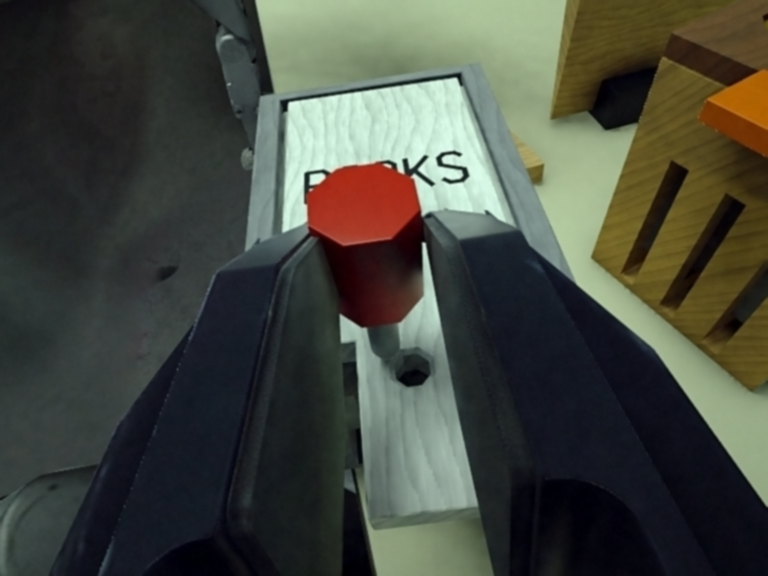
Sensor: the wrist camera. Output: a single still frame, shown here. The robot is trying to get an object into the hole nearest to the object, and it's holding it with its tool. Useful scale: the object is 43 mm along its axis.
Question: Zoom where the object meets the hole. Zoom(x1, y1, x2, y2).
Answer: zoom(330, 260, 490, 420)
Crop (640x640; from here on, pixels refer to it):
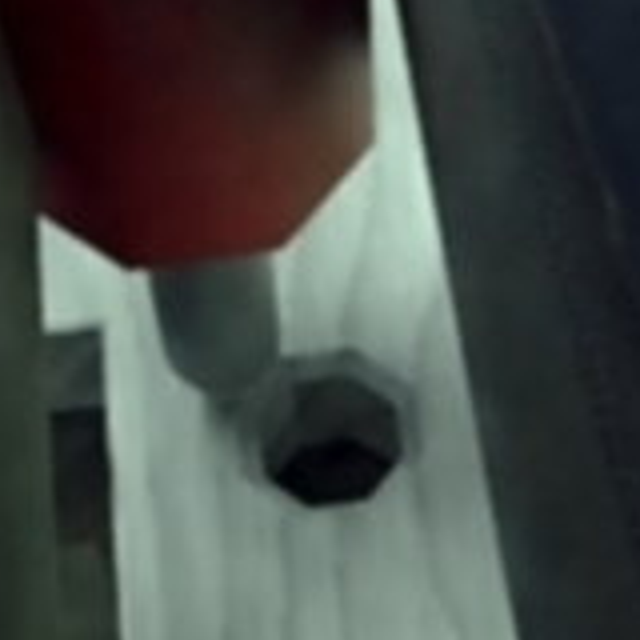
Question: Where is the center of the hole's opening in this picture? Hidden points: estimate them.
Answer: x=327, y=430
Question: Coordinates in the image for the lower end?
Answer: x=227, y=376
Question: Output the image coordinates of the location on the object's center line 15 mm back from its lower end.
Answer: x=202, y=217
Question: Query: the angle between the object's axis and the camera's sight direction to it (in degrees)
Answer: 29
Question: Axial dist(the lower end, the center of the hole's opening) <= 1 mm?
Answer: Yes
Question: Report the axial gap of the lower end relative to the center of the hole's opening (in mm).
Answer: 0
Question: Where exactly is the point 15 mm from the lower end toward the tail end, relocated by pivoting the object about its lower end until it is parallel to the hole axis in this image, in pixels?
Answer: x=194, y=211
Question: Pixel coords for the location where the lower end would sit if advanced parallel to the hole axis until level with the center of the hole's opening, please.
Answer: x=228, y=378
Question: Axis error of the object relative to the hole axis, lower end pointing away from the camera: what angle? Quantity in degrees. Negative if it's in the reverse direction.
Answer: 1
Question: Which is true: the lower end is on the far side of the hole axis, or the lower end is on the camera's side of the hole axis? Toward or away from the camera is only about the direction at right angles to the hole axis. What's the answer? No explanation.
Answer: Far side
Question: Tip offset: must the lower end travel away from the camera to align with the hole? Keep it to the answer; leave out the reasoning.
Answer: No
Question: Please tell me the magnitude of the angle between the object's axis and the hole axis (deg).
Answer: 2
